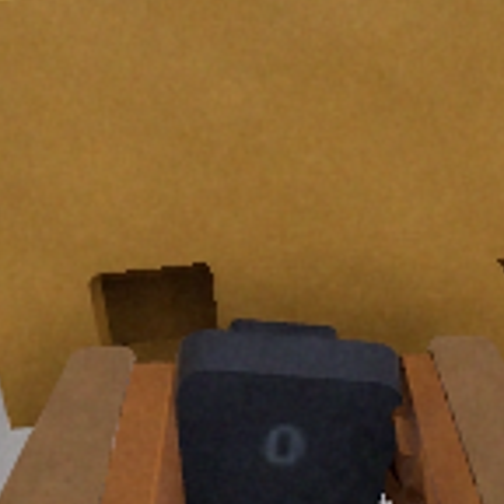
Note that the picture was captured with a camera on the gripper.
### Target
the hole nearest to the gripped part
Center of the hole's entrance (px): [157, 324]
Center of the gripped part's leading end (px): [277, 367]
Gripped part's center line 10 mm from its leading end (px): [281, 447]
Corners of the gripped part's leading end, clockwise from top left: [228, 317], [339, 326], [323, 413], [220, 405]
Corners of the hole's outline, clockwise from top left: [86, 275], [210, 262], [223, 371], [107, 383]
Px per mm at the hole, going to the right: 12.6
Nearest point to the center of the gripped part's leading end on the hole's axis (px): [157, 332]
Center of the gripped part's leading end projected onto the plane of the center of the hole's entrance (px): [276, 359]
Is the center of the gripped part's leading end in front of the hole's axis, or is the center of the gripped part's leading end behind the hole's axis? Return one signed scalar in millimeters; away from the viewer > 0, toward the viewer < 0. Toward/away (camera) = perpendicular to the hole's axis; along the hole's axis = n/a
+4
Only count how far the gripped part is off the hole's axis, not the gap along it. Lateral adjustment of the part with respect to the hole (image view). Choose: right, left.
Left
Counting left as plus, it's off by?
-9 mm
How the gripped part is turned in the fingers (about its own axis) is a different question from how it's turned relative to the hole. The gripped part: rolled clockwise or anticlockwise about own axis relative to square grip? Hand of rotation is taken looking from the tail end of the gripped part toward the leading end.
Clockwise
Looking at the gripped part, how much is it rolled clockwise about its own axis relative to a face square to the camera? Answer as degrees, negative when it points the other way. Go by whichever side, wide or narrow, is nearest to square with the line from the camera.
+8.4
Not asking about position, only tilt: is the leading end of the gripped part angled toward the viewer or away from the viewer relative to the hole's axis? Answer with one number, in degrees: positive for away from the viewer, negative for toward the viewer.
-6.9
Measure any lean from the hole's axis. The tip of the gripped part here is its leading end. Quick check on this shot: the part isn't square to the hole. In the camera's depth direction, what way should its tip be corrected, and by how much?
Away from the camera, 6.9°
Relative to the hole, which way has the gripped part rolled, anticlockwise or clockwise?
Clockwise
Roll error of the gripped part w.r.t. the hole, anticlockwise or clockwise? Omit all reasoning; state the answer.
Clockwise
